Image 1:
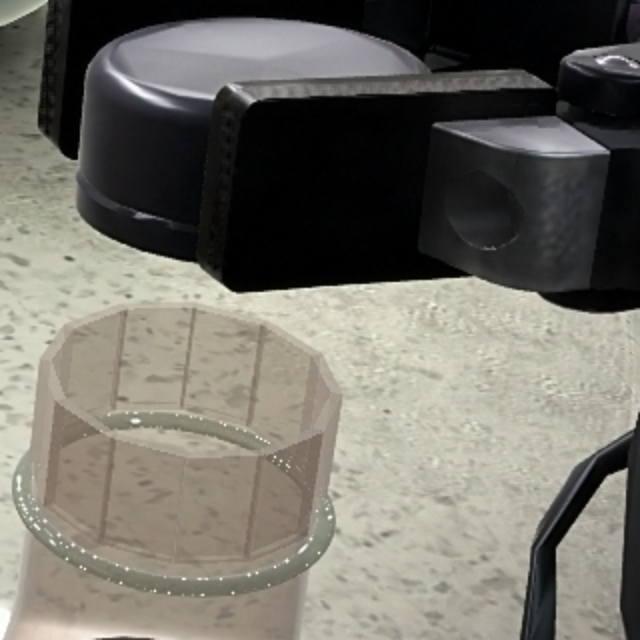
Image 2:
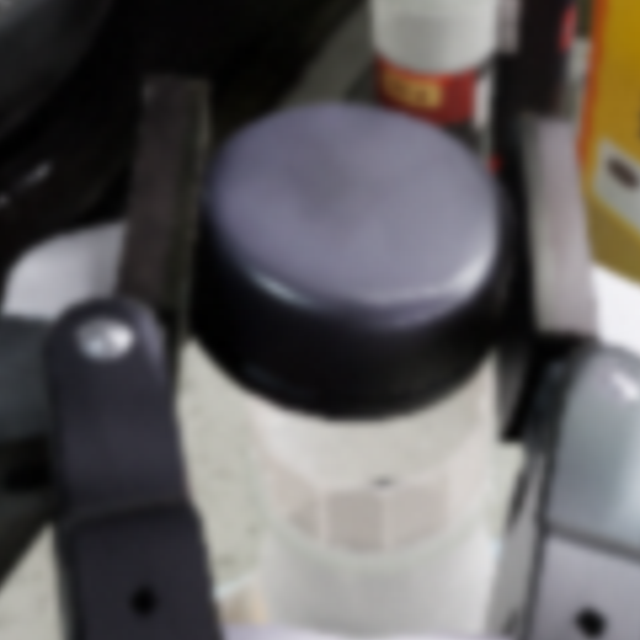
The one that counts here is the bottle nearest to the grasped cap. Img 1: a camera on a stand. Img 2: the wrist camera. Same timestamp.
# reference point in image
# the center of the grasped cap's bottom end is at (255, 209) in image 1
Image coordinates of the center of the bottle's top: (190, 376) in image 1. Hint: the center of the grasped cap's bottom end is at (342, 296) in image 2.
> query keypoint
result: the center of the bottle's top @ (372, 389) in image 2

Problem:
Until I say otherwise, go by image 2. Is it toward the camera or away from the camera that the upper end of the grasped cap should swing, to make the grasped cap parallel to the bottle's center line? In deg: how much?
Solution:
Toward, 1 deg
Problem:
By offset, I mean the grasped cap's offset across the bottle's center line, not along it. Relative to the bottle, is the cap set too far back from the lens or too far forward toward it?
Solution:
Too far forward toward the lens, 3.5 mm.
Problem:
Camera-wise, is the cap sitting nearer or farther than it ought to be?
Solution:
nearer
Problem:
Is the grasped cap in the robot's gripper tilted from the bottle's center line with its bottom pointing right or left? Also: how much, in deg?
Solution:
Left, 9 deg
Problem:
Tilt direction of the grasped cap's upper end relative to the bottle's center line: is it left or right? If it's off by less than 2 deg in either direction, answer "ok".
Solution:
Right
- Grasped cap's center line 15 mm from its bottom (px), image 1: (260, 83)
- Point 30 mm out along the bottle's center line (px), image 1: (220, 150)
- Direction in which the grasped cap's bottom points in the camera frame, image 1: [-0.02, 0.95, 0.31]
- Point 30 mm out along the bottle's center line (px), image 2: (368, 243)
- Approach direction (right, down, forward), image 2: [-0.02, 0.73, 0.68]
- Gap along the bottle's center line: 23.9 mm
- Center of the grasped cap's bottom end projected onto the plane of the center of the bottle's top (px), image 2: (347, 410)
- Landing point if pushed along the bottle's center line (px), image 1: (230, 388)
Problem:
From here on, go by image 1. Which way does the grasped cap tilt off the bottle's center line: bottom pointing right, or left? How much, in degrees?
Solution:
Right, 5 deg
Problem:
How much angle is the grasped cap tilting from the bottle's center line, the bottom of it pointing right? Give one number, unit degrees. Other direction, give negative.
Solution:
5
